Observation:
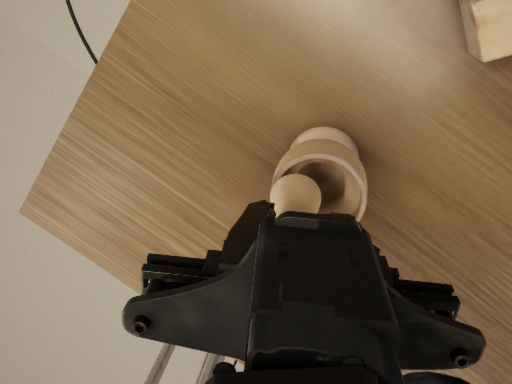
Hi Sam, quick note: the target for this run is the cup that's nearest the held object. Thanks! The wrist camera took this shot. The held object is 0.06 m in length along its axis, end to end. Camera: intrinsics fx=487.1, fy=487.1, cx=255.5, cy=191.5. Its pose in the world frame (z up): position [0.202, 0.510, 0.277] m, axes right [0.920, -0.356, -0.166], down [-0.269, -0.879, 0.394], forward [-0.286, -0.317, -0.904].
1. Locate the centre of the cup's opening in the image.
(317, 199)
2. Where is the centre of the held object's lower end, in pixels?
(295, 197)
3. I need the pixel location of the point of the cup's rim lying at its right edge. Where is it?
(360, 206)
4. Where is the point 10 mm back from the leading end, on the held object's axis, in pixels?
(295, 205)
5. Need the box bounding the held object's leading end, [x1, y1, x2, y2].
[269, 173, 321, 221]
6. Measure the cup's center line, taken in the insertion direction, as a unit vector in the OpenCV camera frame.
[0.17, -0.39, 0.90]
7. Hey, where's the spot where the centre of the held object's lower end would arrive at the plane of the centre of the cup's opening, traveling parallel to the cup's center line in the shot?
(296, 194)
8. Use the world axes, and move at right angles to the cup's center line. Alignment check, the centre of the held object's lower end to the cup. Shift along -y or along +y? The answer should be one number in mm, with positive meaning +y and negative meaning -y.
-5.2
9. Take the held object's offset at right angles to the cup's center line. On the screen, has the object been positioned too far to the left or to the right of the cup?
It has been positioned too far to the left.
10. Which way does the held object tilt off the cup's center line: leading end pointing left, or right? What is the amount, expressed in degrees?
5.0° left
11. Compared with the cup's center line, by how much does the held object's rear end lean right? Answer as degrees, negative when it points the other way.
5.0
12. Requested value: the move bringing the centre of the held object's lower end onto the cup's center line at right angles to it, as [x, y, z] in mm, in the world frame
[9.3, -5.2, 0.0]
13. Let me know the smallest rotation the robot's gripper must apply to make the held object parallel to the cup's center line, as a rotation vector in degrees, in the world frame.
[1, -6, 0]
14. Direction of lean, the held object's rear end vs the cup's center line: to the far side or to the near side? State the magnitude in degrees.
3.7° to the near side
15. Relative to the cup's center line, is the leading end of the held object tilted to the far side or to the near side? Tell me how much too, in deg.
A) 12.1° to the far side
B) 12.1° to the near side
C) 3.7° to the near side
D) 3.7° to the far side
D
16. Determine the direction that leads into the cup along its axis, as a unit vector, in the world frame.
[0.00, 0.00, -1.00]
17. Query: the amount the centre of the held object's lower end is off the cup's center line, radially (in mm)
10.7
